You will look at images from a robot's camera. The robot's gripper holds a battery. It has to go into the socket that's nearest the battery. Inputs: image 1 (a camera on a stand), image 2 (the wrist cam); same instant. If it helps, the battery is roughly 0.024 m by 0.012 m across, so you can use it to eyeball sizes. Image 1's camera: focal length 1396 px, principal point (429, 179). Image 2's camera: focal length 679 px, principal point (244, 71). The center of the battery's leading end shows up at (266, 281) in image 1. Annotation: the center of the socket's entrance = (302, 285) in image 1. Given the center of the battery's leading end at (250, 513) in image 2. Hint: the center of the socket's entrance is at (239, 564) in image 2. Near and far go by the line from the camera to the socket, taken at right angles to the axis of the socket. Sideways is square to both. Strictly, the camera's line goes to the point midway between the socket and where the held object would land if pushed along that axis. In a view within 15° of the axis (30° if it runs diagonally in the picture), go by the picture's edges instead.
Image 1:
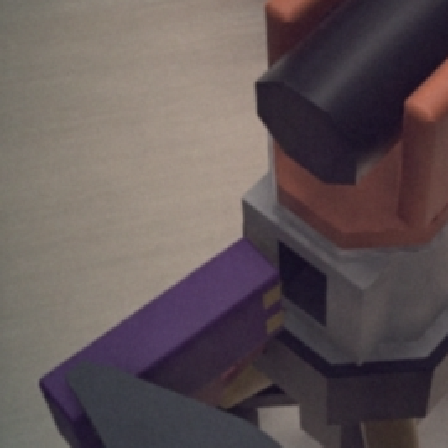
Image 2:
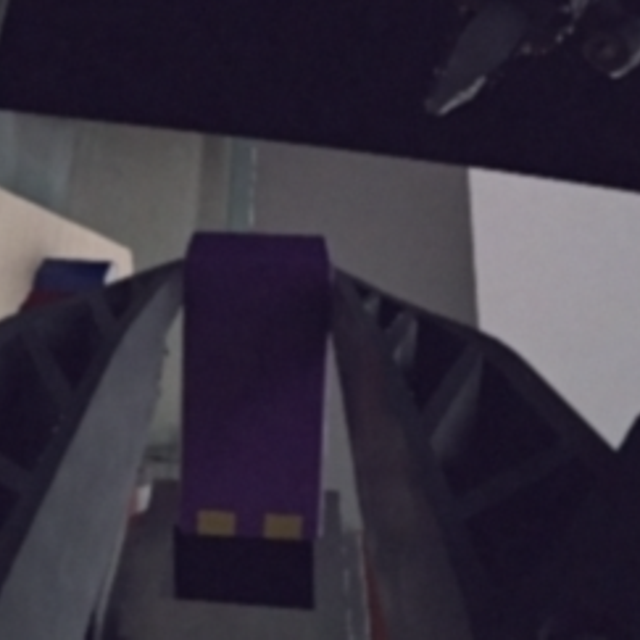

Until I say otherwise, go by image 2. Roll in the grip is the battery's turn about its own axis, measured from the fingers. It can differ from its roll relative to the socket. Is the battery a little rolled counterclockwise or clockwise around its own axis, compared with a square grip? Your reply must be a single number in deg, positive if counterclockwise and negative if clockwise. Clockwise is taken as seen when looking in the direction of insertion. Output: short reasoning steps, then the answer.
Across its leading end, its midline runs from (181, 510) to (319, 517)
Square in the fingers, that would run from (181, 509) to (319, 518)
So it's rolled about 1° counterclockwise
Answer: +1

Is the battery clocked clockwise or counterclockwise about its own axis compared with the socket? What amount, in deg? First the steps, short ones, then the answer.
Across its leading end, its midline runs from (181, 510) to (319, 517)
Matched to the socket, that would run from (182, 508) to (319, 519)
So it's rolled about 2° counterclockwise
Answer: Counterclockwise, 2 degrees

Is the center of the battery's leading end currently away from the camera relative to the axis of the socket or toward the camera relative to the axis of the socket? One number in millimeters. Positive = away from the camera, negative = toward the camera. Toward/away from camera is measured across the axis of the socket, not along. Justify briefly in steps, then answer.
Image 2: leading end at (250, 513), socket at (239, 564)
Image 1: leading end at (266, 281), socket at (302, 285)
Let g be the gap along the axis, d the offset away from image 2's camera, and s the offset to the right in image 2
s ≈ 1.8 mm
In image 2 it looks 7.2 mm out along the axis: 0.61 g + 0.79 d - 0.01 s = 7.2
In image 1 it looks 4.5 mm out along the axis: 0.94 g + 0.13 d - 0.31 s = 4.5
Solving: g = 4.6 mm, d = 5.6 mm
Answer: +5.6

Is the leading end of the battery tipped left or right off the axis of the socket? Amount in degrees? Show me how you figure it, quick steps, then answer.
Leading end at (250, 513)
30 mm back along its center line: (255, 351)
If it were straight, that would be at (251, 369)
The difference has a component of 3.8 px right
At about 6.03 px/mm, that's 3.8 / 6.03 = 0.6 mm
Its tail end leans asin(0.6 / 30) = 1° that way, so its leading end points left
Answer: Left, 1 degree

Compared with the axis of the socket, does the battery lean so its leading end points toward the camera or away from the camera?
Toward
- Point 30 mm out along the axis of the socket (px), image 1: (201, 389)
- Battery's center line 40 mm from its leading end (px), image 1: (103, 399)
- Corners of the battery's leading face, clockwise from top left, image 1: (244, 232), (282, 272), (287, 328), (251, 290)
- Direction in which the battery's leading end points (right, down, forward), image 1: [0.74, -0.54, 0.40]
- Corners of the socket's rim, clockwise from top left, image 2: (172, 522), (313, 532), (315, 611), (157, 598)
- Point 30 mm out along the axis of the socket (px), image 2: (239, 419)
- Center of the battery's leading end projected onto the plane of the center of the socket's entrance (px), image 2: (250, 534)
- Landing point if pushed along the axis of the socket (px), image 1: (281, 266)
